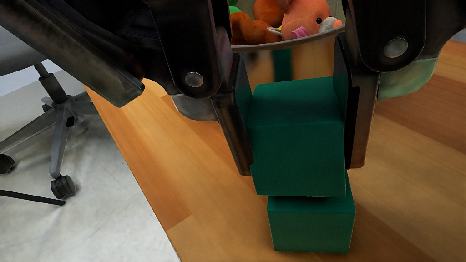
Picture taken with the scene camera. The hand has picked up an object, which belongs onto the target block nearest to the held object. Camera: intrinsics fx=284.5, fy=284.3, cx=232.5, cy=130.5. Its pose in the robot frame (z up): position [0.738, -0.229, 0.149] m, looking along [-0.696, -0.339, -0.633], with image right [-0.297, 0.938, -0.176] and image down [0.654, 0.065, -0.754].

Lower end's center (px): (301, 167)
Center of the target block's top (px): (307, 177)
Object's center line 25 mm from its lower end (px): (293, 110)
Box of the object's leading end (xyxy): [256, 142, 346, 198]
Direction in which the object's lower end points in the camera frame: [0.24, 0.82, 0.52]
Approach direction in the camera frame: [0.18, 0.75, 0.63]
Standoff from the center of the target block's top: 3.9 mm
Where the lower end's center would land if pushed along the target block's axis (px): (302, 174)
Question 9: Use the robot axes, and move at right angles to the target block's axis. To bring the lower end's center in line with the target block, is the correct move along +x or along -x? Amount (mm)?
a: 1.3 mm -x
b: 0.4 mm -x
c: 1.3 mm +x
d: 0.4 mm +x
c
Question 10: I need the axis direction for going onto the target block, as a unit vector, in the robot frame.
[0.00, 0.00, -1.00]
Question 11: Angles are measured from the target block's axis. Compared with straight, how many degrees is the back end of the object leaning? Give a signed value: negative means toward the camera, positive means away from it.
+6°
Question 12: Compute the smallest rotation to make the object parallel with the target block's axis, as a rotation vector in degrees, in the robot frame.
[-6, 6, 0]
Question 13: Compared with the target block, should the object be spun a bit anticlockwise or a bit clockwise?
anticlockwise
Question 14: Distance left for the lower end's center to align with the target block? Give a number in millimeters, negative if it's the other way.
-2.0
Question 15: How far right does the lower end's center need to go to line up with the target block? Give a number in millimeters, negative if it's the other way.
+2.0
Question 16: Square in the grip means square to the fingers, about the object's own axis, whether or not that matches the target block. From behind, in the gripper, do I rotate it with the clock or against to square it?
against
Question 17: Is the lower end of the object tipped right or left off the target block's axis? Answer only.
Right
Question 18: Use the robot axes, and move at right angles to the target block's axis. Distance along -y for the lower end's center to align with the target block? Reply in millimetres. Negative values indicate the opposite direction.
-2.2
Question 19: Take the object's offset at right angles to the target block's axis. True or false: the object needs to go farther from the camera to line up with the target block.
False
